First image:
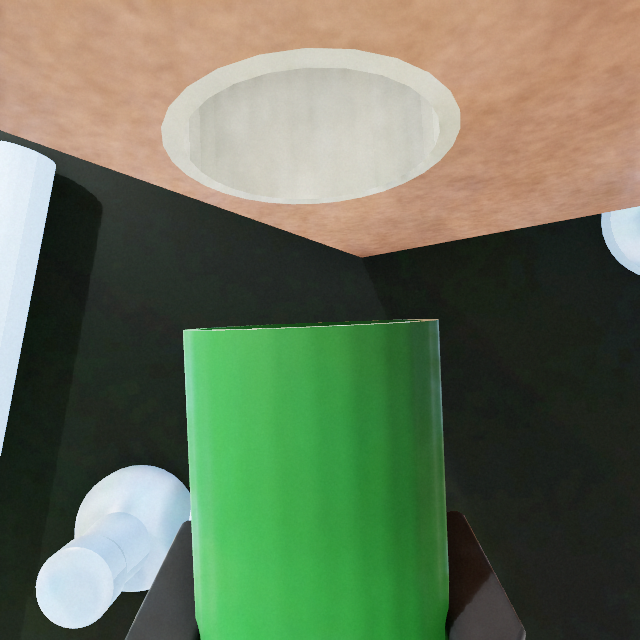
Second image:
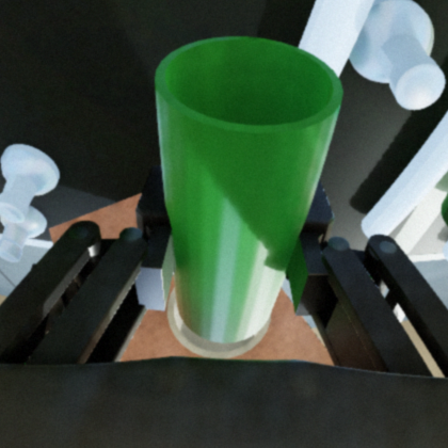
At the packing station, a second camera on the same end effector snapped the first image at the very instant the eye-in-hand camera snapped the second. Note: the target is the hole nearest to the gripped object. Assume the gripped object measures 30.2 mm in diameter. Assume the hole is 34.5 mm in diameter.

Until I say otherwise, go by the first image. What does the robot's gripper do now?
Swing the gripped object's back end 4° toward the camera, pivoting on its leading end. Shift the gripped object 5.2 mm away from the camera. Then guide it straight in.
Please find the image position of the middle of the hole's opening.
(312, 153)
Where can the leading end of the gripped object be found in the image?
(311, 324)
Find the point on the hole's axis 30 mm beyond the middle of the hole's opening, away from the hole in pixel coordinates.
(323, 366)
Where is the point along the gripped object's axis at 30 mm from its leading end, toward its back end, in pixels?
(321, 564)
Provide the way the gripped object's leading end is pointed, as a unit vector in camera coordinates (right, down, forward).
[-0.04, -1.00, -0.01]
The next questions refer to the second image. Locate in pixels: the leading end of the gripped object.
(224, 298)
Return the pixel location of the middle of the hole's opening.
(219, 309)
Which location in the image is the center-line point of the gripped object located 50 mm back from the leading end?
(237, 195)
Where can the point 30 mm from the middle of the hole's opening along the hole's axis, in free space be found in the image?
(222, 276)
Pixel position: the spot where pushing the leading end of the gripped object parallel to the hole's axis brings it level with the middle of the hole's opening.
(222, 321)
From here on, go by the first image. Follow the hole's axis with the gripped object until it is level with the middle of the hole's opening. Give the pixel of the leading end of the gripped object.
(301, 134)
